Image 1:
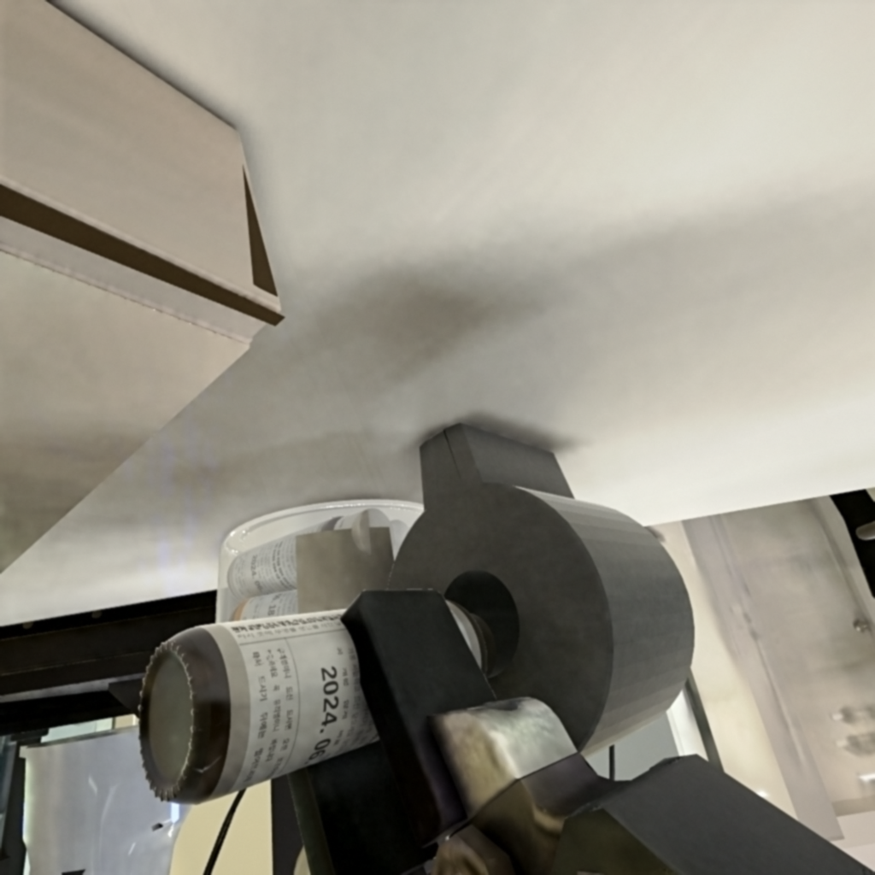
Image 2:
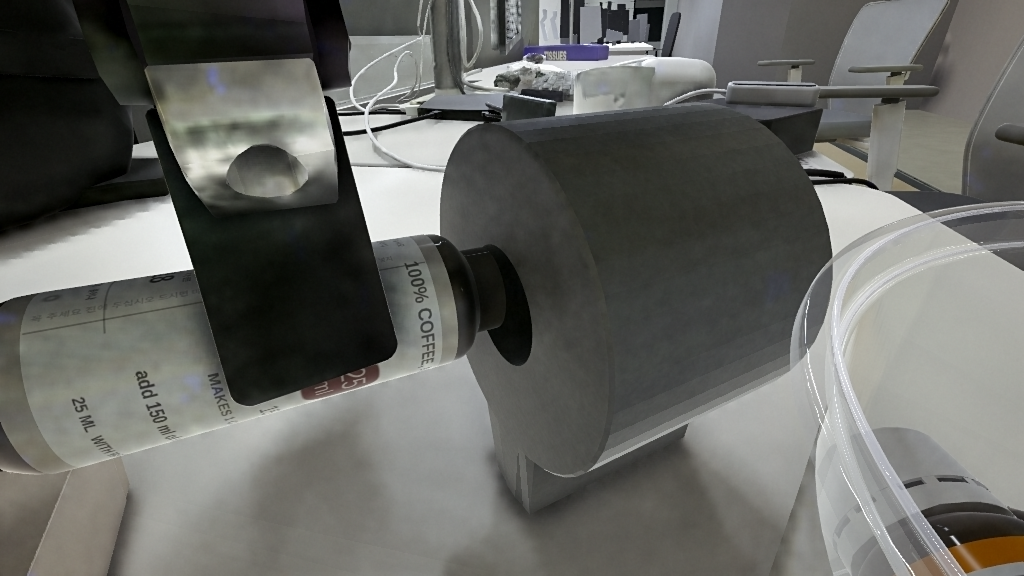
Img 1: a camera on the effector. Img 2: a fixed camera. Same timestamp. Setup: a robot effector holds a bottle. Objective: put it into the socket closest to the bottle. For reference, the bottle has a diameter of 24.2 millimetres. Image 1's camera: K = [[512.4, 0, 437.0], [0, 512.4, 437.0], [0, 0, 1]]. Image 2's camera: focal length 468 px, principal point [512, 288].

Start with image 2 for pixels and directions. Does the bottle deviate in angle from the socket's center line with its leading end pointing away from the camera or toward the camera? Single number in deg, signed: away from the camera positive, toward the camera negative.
1

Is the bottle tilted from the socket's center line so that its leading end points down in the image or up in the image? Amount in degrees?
2° down

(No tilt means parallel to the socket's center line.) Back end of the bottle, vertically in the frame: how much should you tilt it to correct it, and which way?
2°, down

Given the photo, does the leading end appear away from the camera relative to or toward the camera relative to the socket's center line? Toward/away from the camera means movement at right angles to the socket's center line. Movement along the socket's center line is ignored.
Toward

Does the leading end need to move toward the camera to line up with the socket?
No
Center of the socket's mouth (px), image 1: [476, 622]
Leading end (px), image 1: [469, 647]
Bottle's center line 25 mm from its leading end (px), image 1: [393, 664]
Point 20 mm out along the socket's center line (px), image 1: [420, 628]
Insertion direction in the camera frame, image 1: [0.68, 0.19, 0.71]
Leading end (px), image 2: [487, 287]
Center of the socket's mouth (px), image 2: [500, 305]
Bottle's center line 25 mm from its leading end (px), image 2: [355, 316]
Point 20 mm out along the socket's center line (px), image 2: [405, 332]
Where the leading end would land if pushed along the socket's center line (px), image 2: [502, 283]
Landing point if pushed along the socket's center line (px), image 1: [478, 646]

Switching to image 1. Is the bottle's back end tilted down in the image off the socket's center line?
Yes

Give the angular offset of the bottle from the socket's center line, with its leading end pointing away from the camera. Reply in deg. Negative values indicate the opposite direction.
0
